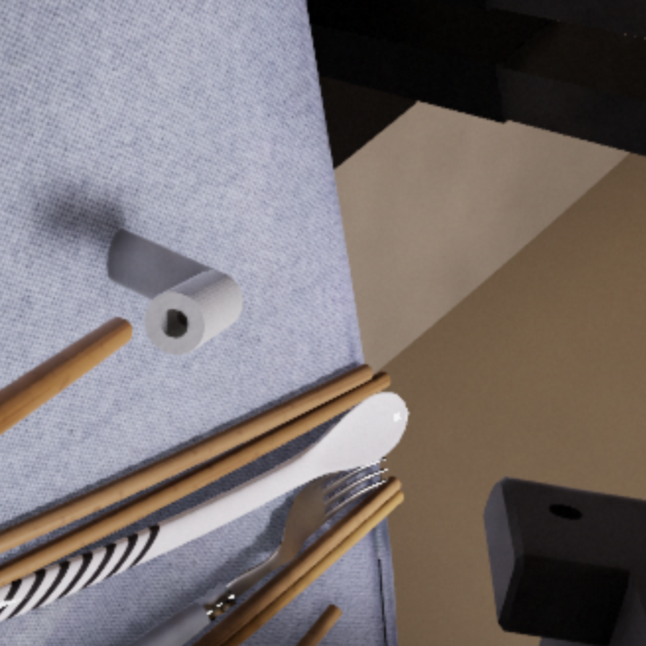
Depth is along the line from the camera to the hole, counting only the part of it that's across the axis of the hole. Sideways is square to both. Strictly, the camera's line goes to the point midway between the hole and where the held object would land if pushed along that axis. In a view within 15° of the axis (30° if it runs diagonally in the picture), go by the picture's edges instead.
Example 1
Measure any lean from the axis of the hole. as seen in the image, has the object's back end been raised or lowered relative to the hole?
it's been lowered.
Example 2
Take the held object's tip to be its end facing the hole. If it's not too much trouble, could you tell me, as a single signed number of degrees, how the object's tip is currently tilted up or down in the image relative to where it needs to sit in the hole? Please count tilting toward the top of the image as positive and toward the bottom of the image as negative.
+2.6°
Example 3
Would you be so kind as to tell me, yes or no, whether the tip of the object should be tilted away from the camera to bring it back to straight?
No
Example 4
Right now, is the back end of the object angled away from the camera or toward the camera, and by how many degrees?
Toward the camera, 2.4 degrees
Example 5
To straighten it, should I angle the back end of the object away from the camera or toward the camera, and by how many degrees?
Away from the camera, 2.4 degrees
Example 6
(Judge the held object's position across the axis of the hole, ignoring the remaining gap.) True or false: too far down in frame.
False
